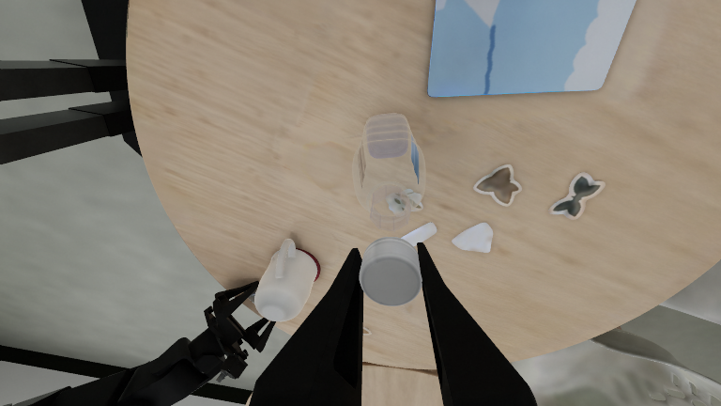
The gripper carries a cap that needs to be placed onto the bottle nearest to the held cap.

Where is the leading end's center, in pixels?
[391, 259]
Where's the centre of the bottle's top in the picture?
[390, 214]
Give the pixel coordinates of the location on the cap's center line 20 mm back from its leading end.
[390, 280]
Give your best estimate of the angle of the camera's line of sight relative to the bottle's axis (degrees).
31°
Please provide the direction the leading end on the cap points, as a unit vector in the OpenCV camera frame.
[0.13, -0.35, 0.93]
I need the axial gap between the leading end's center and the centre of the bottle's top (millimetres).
25 mm
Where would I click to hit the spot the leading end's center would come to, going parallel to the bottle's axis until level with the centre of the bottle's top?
[390, 234]
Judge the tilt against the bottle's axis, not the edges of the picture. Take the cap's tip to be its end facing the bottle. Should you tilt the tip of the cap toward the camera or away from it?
toward
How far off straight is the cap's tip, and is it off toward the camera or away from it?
8°, away from the camera
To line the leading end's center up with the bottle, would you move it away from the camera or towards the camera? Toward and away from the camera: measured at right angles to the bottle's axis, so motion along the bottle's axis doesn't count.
Towards
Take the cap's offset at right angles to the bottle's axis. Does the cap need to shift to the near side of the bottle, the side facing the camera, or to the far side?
near
